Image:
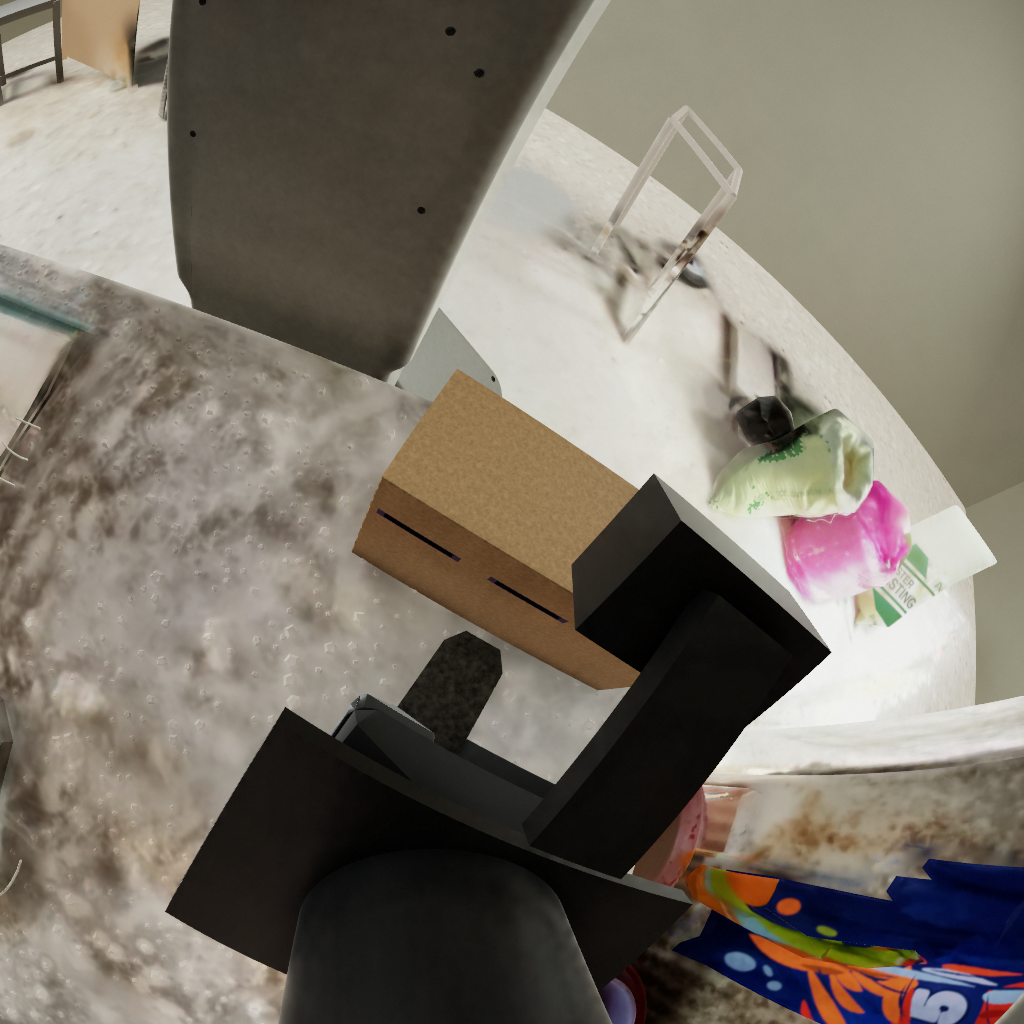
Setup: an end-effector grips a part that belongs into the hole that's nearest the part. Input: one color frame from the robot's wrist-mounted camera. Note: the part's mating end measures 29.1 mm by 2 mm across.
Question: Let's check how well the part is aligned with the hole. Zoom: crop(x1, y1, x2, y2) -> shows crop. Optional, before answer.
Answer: crop(380, 590, 600, 810)
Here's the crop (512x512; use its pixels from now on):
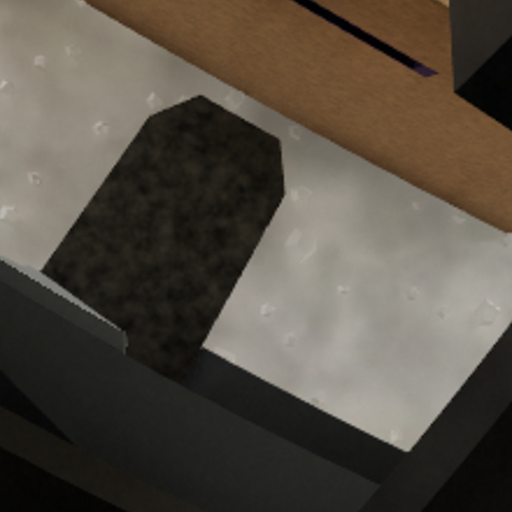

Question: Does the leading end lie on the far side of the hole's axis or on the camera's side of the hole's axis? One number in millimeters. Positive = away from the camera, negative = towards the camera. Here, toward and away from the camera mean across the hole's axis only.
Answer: 10.0

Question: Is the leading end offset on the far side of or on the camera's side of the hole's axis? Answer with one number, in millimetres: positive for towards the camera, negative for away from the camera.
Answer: -10.0

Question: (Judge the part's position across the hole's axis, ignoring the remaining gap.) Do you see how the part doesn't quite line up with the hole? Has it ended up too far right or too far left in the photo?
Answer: It's ended up too far left.

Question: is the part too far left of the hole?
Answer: yes

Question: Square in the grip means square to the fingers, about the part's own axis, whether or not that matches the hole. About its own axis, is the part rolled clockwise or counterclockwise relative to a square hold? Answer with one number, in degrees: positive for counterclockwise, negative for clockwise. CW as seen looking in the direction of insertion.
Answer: 22

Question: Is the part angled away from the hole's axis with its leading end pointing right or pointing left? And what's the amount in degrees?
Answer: 6 degrees right

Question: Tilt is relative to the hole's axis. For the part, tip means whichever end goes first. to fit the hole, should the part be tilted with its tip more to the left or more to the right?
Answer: left

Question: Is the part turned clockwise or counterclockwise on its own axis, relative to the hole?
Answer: Counterclockwise

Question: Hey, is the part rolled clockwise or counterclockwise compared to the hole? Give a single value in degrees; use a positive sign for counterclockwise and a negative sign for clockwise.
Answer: 20
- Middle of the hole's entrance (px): (344, 25)
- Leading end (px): (239, 118)
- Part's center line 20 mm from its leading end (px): (180, 214)
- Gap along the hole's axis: 20.2 mm
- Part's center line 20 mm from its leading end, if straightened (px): (192, 220)
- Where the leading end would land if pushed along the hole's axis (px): (285, 20)
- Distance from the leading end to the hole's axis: 14.1 mm
